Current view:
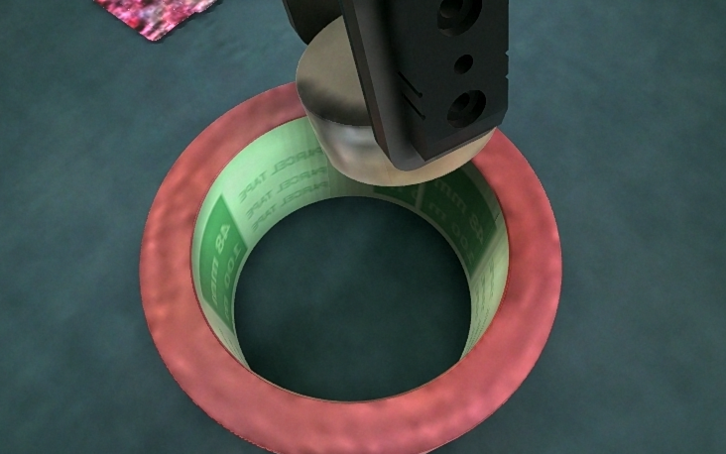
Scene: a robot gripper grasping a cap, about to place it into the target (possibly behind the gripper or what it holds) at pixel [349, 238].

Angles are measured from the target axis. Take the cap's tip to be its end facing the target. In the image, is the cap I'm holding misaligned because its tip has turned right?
Yes
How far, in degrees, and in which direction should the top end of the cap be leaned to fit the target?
15° to the right
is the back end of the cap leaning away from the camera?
yes
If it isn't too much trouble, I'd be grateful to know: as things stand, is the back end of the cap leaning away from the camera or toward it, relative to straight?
Away
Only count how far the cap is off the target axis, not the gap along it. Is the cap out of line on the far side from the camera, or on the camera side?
On the far side from the camera, 22.1 mm.
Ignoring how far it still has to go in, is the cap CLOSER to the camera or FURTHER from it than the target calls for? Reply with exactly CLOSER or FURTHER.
FURTHER
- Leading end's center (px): [407, 118]
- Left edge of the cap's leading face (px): [321, 131]
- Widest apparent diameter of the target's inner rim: 321 px
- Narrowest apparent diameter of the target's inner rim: 293 px
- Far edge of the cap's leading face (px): [412, 60]
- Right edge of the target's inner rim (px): [511, 247]
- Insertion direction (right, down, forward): [0.01, 0.41, 0.91]
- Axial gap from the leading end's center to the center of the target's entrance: 17.8 mm
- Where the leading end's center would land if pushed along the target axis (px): [401, 161]
